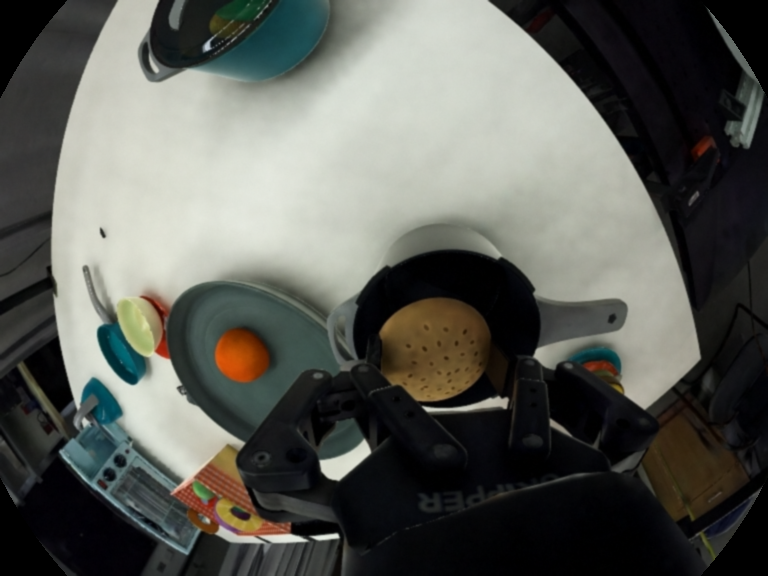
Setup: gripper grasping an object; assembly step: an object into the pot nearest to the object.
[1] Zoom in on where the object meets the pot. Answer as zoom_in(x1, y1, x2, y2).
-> zoom_in(200, 100, 610, 510)
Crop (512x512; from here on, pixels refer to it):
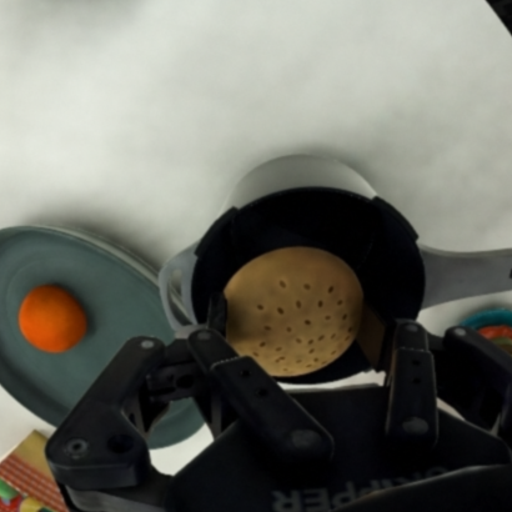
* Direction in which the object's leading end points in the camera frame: [0.03, -0.42, 0.91]
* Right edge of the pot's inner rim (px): [421, 292]
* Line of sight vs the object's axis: 38°
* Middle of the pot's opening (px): [309, 303]

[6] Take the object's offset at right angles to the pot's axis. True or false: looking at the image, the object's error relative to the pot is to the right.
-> False

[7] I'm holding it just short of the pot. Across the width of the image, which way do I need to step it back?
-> To the right.
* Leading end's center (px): [290, 310]
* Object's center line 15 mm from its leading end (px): [294, 331]
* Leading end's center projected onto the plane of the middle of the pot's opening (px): [290, 305]
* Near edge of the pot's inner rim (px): [302, 190]
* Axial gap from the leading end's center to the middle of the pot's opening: 0.0040 m
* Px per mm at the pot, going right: 2.1
